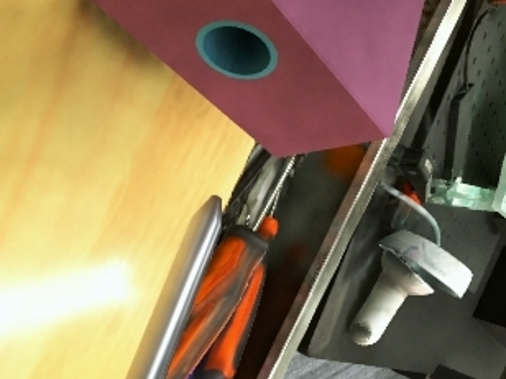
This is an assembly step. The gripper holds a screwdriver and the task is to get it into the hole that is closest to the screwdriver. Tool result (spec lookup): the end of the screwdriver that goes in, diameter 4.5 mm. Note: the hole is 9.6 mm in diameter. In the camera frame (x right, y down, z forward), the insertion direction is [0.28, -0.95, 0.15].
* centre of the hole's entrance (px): x=236, y=52
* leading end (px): x=216, y=198
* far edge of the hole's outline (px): x=230, y=72
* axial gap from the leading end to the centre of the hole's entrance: 21 mm
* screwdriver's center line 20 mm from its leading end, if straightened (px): x=173, y=341
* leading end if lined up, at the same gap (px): x=194, y=189
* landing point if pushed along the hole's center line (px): x=256, y=62
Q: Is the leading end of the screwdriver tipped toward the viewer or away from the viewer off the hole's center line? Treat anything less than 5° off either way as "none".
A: away
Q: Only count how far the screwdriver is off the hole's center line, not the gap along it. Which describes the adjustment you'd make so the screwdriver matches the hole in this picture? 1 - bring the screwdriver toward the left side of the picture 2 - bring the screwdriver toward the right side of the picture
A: 1
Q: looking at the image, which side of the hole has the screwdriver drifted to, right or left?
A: right
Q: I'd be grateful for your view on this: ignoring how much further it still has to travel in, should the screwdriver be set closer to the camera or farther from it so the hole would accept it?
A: closer
